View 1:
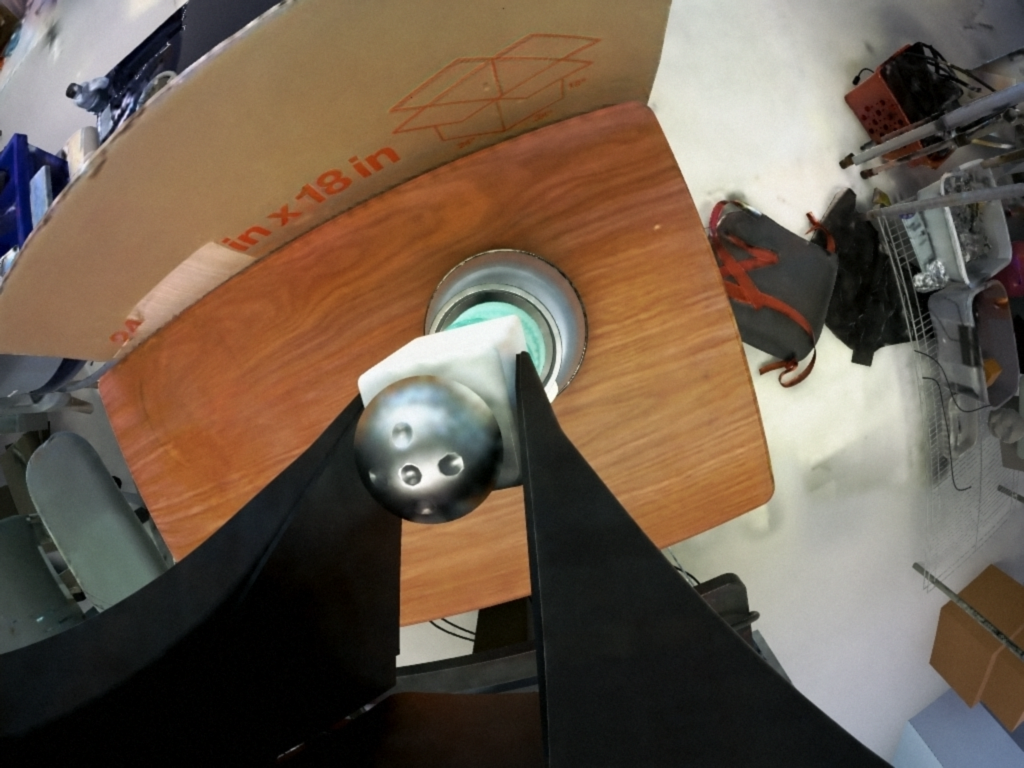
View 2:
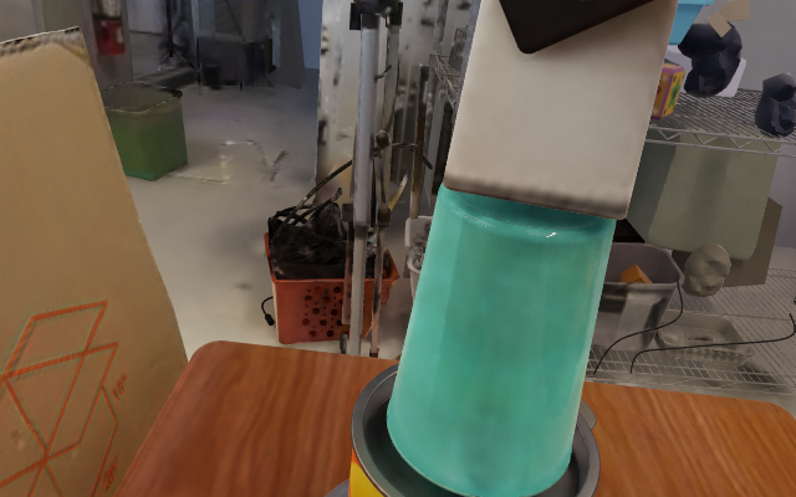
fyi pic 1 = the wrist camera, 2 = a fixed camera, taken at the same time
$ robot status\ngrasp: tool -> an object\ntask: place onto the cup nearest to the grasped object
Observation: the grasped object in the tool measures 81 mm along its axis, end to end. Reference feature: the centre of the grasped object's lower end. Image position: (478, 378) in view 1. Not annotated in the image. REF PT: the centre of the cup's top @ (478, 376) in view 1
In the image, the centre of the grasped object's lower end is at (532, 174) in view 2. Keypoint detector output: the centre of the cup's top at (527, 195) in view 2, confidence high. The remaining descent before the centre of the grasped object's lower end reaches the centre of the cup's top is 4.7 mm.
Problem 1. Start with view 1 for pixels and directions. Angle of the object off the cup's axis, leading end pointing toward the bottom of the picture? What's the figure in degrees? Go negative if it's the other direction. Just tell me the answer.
-1

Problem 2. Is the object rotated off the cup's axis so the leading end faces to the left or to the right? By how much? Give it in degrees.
Right, 1°

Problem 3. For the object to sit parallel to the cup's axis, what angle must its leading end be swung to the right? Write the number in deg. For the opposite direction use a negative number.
-1

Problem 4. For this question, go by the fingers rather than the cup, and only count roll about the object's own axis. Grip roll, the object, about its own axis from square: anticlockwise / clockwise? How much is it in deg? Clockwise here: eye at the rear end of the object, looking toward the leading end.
Anticlockwise, 7°
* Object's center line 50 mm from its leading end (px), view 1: (448, 420)
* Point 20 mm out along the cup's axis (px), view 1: (470, 387)
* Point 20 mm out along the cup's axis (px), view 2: (547, 103)
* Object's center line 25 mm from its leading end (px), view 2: (559, 54)
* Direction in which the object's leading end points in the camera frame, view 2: [-0.11, 0.87, 0.48]
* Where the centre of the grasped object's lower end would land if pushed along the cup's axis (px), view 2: (528, 194)
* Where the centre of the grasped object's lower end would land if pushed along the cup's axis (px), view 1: (479, 376)
